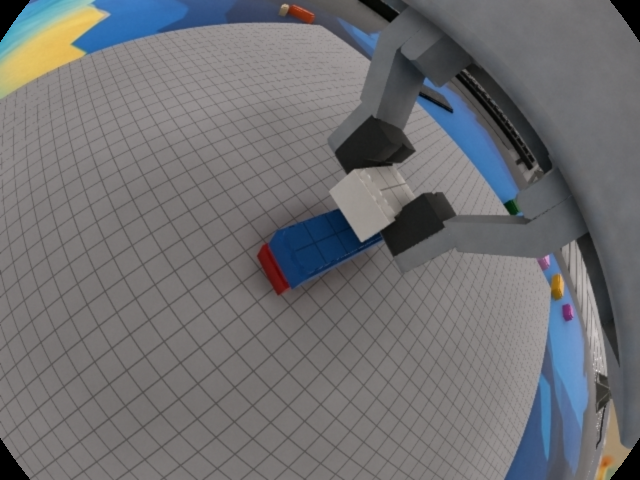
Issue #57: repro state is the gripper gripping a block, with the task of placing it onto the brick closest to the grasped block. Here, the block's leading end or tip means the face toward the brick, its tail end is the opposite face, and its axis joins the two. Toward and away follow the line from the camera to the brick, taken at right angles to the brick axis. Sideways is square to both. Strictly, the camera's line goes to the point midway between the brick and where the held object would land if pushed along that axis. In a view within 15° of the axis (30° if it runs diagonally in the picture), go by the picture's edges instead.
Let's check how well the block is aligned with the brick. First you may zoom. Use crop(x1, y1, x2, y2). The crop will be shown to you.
crop(210, 130, 430, 350)
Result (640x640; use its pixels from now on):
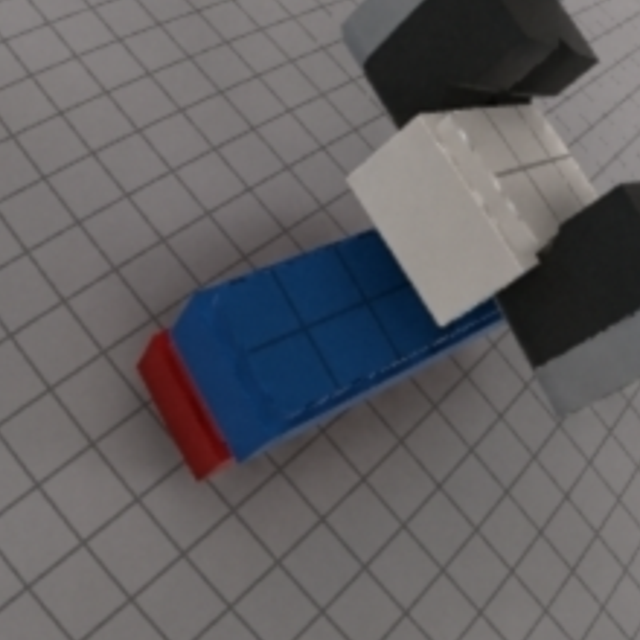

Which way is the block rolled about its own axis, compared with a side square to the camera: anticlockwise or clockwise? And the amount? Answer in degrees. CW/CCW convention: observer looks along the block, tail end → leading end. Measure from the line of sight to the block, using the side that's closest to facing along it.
clockwise, 7.1°

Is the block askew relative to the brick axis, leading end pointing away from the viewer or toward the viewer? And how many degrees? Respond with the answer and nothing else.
toward, 15.5°

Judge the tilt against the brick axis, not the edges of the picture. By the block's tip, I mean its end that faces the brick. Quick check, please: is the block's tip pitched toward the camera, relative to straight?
Yes

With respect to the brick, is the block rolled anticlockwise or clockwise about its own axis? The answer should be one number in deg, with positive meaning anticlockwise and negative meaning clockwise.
4.4

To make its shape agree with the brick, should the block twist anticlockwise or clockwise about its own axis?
clockwise

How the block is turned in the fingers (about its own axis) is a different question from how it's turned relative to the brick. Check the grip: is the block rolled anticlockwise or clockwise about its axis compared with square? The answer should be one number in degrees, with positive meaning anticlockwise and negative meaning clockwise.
7.5
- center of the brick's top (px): (421, 277)
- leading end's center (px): (452, 228)
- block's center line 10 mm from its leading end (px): (526, 173)
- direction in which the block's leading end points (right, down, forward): [-0.62, 0.46, 0.64]
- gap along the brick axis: 7.4 mm
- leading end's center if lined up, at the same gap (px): (458, 244)
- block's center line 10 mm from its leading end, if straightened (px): (509, 174)
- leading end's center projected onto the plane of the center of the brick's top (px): (415, 261)
